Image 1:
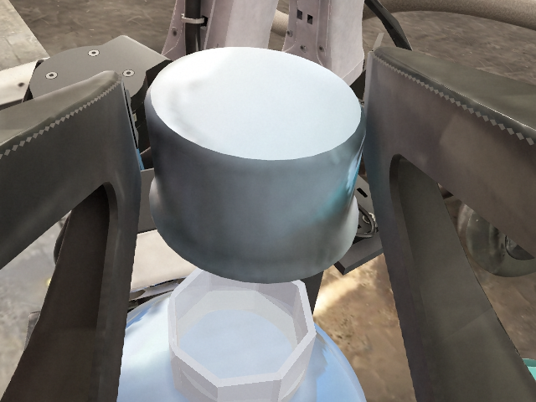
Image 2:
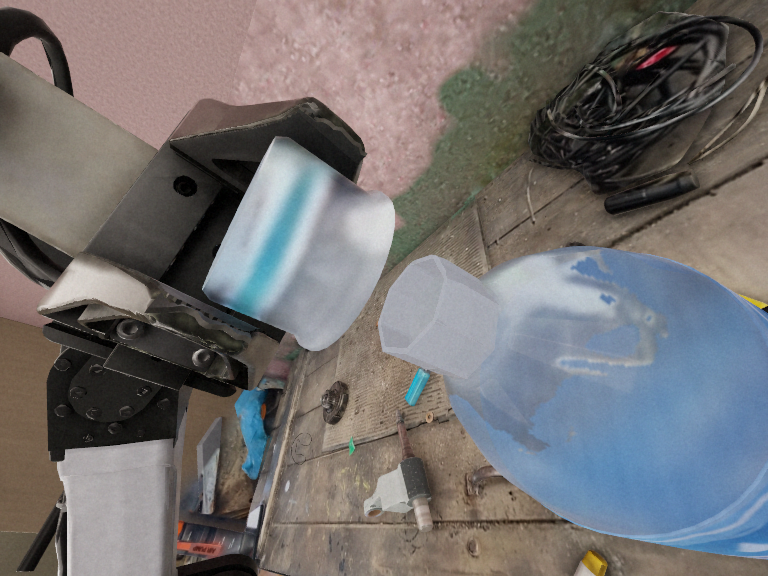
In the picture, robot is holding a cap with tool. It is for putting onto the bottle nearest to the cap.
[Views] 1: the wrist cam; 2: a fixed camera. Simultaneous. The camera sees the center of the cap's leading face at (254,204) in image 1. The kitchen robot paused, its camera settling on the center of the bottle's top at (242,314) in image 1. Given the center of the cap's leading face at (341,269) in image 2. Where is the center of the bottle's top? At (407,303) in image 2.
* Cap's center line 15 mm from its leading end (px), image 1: (262,130)
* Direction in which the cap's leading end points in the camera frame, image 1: [-0.09, 0.73, 0.68]
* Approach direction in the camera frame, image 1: [-0.07, 0.68, 0.73]
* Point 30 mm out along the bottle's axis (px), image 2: (298,250)
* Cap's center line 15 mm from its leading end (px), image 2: (270,236)
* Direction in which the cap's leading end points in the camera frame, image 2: [0.79, 0.38, 0.49]
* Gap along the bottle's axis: 21.9 mm
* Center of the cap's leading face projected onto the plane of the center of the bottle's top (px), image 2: (423,309)
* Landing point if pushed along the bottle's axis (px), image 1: (248,280)

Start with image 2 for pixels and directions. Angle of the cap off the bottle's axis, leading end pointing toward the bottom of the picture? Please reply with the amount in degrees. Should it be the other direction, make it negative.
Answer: -1

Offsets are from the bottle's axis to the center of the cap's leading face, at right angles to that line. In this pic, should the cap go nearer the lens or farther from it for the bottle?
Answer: Farther

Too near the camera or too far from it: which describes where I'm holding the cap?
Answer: Too near the camera.

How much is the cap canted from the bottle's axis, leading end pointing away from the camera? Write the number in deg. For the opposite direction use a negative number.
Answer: 4

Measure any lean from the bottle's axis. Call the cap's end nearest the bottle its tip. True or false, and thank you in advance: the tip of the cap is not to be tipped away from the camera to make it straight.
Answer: True

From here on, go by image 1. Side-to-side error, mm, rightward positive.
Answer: 0.7 mm

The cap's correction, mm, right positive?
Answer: -0.7 mm
